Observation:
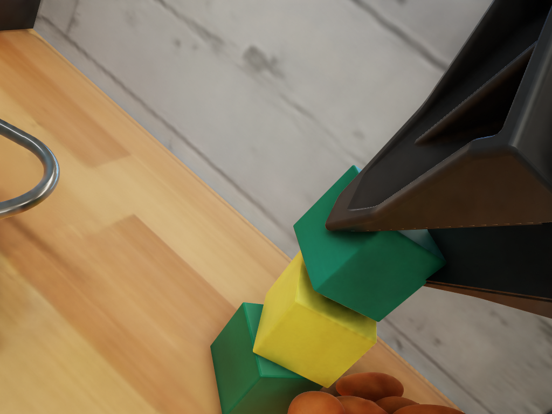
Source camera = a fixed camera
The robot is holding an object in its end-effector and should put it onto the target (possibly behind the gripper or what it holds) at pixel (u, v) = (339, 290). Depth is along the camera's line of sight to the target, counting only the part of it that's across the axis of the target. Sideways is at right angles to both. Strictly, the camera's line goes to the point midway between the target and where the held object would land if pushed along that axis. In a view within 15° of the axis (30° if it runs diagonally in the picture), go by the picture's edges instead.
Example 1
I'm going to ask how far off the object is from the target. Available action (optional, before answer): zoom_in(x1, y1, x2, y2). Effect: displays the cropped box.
zoom_in(200, 190, 380, 370)
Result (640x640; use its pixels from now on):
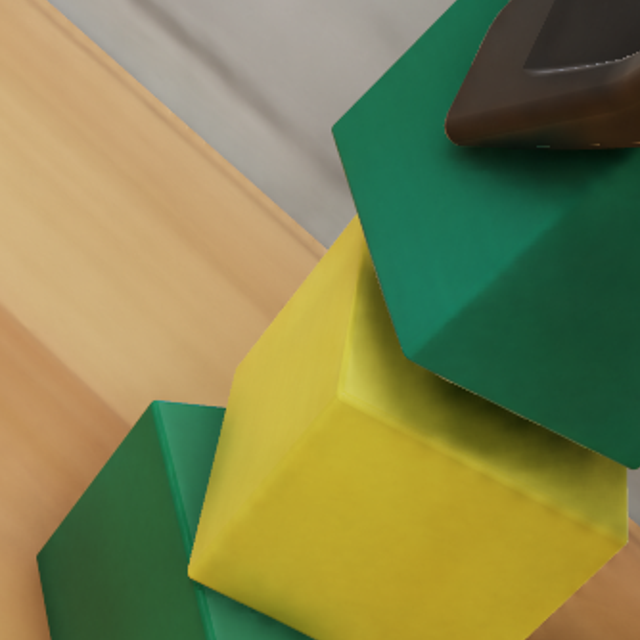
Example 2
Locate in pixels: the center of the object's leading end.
(477, 296)
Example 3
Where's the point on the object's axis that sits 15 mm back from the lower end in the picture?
(594, 189)
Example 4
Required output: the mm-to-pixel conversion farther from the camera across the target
6.5
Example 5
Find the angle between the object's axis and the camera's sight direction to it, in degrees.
67
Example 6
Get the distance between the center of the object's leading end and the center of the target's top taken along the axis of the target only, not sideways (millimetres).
4.9
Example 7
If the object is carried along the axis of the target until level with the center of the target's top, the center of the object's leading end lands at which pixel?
(448, 330)
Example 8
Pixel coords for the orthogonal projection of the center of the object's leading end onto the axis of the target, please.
(525, 323)
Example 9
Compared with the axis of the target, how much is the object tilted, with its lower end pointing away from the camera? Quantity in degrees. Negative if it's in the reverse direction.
-12
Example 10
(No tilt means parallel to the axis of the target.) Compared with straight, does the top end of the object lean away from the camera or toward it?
away
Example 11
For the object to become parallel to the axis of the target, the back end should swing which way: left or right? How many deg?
6° left
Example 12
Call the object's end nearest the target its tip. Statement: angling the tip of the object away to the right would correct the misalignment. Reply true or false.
true
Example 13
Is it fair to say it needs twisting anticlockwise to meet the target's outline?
No
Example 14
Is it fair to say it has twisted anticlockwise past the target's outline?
Yes
